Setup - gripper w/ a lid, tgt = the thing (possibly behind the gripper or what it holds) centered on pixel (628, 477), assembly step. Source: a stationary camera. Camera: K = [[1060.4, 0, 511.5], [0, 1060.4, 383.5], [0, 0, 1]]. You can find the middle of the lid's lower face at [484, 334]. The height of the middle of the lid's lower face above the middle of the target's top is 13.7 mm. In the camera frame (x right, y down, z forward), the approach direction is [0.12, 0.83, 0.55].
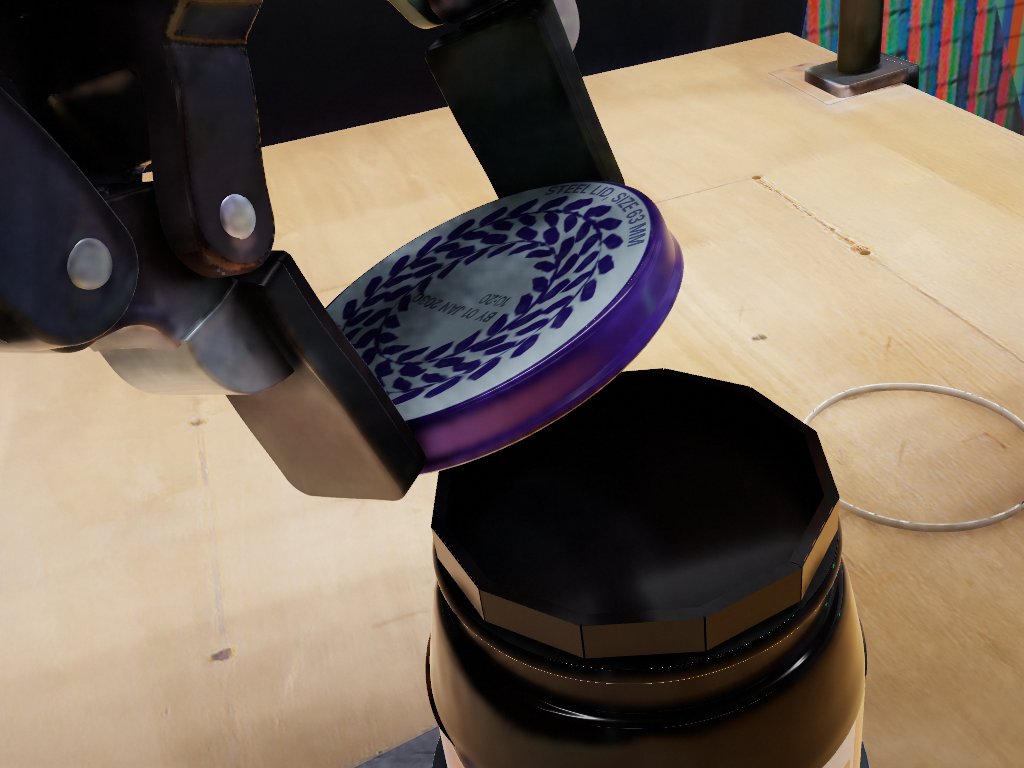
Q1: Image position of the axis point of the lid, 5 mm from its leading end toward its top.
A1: [471, 309]
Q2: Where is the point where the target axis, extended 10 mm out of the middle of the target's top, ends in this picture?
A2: [624, 422]
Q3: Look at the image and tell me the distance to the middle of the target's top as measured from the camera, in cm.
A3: 15.8 cm
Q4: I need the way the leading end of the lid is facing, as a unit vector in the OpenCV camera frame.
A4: [0.42, 0.77, 0.49]
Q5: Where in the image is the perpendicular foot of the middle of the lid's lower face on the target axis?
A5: [622, 401]
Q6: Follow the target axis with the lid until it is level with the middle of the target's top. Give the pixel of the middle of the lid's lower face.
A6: [495, 405]
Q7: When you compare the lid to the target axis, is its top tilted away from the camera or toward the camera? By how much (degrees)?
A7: away, 1°
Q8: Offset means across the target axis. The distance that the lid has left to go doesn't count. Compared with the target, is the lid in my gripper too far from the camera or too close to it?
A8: It's too far from the camera.
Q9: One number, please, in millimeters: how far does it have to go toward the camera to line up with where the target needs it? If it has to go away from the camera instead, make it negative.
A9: +23.1 mm
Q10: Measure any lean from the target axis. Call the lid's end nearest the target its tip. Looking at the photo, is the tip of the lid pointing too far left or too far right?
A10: It's pointing too far right.
